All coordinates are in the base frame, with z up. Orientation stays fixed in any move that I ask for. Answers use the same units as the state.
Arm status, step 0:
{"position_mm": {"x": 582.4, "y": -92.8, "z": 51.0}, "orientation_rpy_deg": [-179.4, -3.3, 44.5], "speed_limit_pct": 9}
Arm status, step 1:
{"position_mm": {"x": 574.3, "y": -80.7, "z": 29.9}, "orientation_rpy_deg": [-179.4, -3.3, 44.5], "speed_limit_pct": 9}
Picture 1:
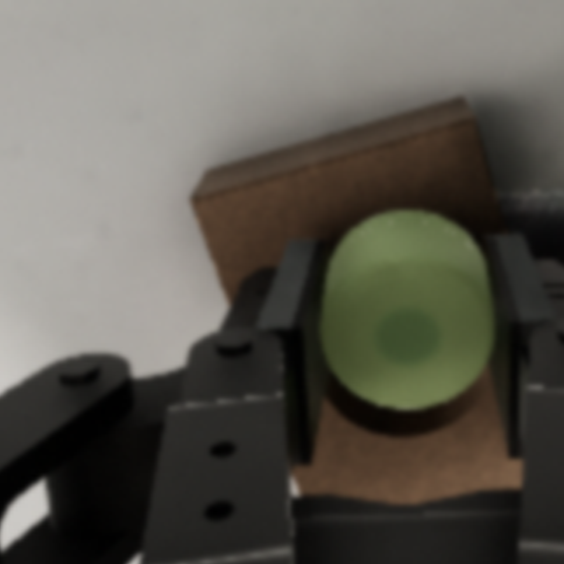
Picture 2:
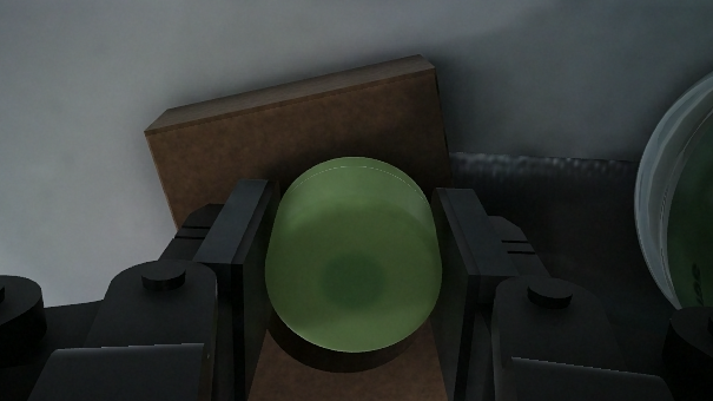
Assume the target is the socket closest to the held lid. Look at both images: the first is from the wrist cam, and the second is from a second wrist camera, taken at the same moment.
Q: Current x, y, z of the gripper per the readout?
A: {"x": 574.3, "y": -80.7, "z": 29.9}
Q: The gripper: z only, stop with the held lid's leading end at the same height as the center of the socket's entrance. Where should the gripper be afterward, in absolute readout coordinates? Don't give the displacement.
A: {"x": 574.3, "y": -80.7, "z": 24.3}
